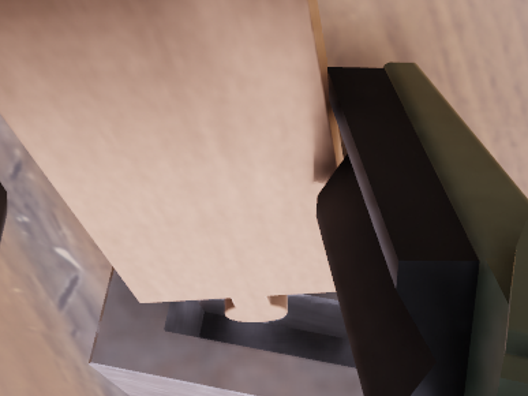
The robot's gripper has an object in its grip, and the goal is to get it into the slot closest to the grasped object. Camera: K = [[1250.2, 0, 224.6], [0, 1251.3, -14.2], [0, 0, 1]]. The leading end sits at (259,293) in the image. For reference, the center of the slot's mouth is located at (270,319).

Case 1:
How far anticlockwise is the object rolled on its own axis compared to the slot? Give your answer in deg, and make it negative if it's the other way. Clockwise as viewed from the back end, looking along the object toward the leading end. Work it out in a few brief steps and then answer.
Across its leading end, its midline runs from (238,295) to (279,292)
Matched to the slot, that would run from (239,290) to (279,297)
So it's rolled about 13° anticlockwise
So: 13

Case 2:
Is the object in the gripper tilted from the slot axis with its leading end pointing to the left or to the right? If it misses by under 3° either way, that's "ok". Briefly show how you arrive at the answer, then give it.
Leading end at (259,293)
50 mm back along its center line: (220,203)
If it were straight, that would be at (225,221)
The difference has a component of 5.3 px to the left
At about 6.48 px/mm, that's 5.3 / 6.48 = 0.8 mm
Its back end leans asin(0.8 / 50) = 1° that way, so its leading end points to the right
So: ok

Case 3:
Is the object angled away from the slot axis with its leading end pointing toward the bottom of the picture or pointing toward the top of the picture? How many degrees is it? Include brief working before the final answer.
Leading end at (259,293)
50 mm back along its center line: (220,203)
If it were straight, that would be at (225,221)
The difference has a component of 18.1 px toward the top of the picture
At about 6.38 px/mm, that's 18.1 / 6.38 = 2.8 mm
Its back end leans asin(2.8 / 50) = 3° that way, so its leading end points toward the bottom of the picture
So: down, 3°

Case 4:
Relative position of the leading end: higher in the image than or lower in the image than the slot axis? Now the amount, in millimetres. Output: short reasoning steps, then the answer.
Leading end at (259,293), slot at (270,319)
Gap along the axis ≈ 7.0 mm
Pushed straight in, it lands at (262,301)
Its miss has a component of 17.6 px toward the top of the picture
Scale that way ≈ 5.26 px/mm
Offset = 17.6 / 5.26 = 3.3 mm
So: higher, 3.3 mm

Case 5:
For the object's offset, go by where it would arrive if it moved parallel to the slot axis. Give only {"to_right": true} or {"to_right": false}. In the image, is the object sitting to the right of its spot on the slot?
{"to_right": false}

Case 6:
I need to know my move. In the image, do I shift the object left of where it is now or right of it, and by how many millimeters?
Right of it, 1.4 mm
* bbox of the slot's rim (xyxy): [163, 270, 377, 370]
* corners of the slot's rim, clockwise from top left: (177,270), (377,307), (368,370), (163,330)
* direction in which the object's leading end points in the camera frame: [0.14, 0.49, 0.86]
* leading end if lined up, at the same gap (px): (266,311)
